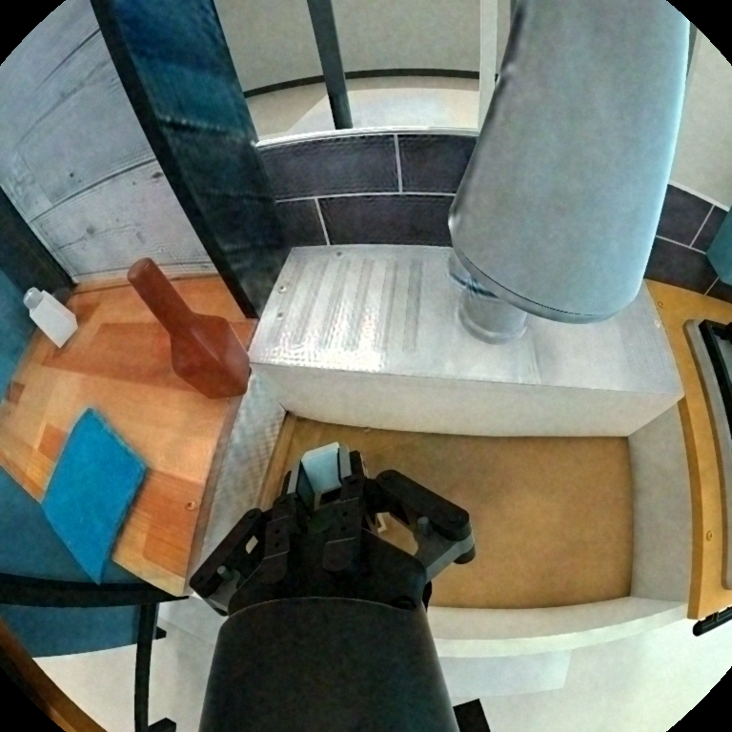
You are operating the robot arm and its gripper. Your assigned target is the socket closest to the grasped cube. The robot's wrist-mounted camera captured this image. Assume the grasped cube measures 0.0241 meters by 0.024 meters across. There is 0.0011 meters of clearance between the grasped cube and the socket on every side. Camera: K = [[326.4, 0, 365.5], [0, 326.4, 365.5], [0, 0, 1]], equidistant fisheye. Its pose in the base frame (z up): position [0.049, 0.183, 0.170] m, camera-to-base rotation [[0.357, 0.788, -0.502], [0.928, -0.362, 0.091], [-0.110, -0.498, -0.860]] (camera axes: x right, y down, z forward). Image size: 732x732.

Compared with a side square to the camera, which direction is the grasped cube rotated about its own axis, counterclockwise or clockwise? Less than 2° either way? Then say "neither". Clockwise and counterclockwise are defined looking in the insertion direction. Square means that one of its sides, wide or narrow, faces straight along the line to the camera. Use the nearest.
Clockwise
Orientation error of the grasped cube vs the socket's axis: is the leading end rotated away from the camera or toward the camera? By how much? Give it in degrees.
Away, 2°
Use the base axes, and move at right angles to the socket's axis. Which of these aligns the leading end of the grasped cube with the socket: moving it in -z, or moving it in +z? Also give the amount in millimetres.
Unclear from this view: somewhere between 5.0 mm -z and 6.0 mm +z. I'd look again from closer, or from another side.
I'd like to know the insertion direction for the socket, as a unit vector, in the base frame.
[0.89, 0.01, -0.45]
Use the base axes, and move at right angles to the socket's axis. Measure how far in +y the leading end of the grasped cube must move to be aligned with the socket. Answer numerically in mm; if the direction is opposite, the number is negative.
0.7
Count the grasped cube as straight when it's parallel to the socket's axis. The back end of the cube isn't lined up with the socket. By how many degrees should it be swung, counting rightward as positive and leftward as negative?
-2°
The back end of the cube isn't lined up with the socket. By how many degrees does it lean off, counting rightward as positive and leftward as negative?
+2°
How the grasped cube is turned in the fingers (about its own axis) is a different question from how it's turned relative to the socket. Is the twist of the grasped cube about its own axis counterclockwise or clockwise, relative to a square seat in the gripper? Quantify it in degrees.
Counterclockwise, 5°
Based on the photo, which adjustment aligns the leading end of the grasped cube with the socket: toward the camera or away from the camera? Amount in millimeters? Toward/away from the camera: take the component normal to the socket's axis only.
Can't tell exactly from this view: probably between 2.0 mm toward and 9.0 mm away. A closer look or another angle would help.
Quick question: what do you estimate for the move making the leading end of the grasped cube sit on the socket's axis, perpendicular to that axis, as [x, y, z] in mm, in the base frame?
[-0.1, 0.7, -0.2]
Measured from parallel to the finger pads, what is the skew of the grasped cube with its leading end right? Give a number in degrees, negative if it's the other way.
0
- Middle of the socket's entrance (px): (338, 493)
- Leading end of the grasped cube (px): (332, 483)
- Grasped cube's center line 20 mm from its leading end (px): (322, 455)
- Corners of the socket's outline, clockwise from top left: (321, 494), (355, 481), (357, 492), (318, 506)
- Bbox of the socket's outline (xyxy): [318, 481, 357, 506]
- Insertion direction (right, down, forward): [0.37, 0.93, -0.06]
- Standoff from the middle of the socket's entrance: 8.0 mm
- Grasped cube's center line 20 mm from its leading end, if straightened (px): (320, 456)
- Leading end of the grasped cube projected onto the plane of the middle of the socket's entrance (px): (337, 493)
